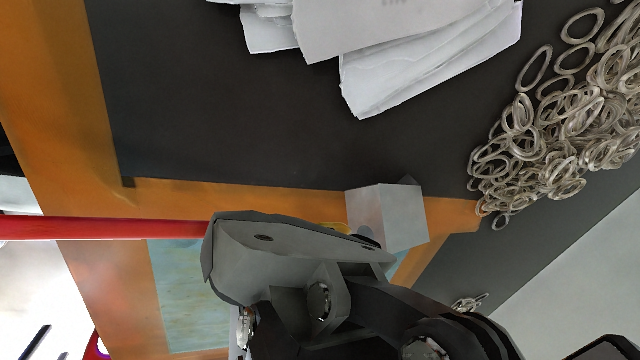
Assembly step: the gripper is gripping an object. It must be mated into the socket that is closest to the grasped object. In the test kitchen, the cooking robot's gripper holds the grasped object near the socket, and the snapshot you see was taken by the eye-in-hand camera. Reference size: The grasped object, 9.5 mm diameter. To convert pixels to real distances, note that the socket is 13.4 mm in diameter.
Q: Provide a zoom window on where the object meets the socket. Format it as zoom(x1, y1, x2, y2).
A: zoom(320, 180, 420, 280)
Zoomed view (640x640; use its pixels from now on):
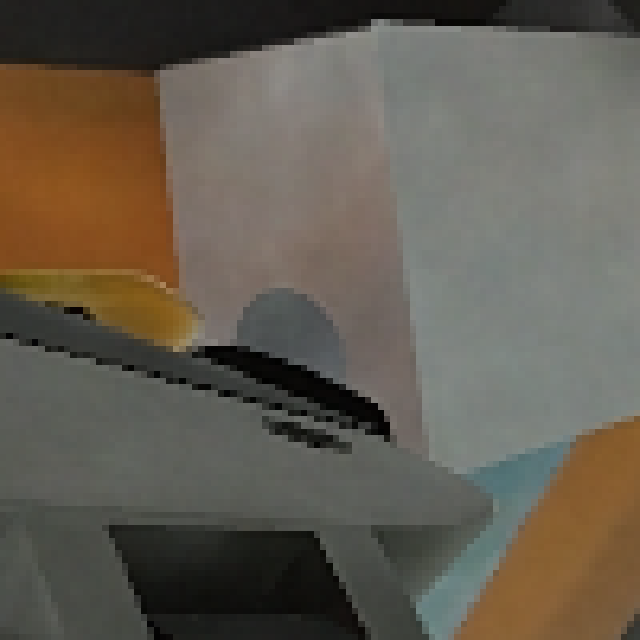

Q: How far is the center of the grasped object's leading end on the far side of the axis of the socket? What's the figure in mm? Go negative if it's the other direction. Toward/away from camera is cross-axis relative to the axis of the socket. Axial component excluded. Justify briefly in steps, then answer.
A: Leading end at (203, 321), socket at (287, 357)
Gap along the axis ≈ 8.2 mm
Pushed straight in, it lands at (256, 312)
Its miss has a component of 21.0 px to the far side
Scale that way ≈ 7.92 px/mm
Offset = 21.0 / 7.92 = 2.7 mm
So: 2.7

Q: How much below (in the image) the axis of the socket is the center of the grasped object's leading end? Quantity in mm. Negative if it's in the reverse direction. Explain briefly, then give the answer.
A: Leading end at (203, 321), socket at (287, 357)
Gap along the axis ≈ 8.2 mm
Pushed straight in, it lands at (256, 312)
Its miss has a component of 49.8 px toward the top of the picture
Scale that way ≈ 10.35 px/mm
Offset = 49.8 / 10.35 = 4.8 mm
So: -4.8

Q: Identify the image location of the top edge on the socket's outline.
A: (272, 288)

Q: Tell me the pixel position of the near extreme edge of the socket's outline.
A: (343, 348)

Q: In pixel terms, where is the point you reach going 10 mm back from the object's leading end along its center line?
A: (133, 321)

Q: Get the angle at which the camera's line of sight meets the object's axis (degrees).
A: 40

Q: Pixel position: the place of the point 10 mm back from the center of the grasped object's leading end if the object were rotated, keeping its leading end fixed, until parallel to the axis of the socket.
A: (133, 333)

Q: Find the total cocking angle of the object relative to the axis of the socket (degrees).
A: 6
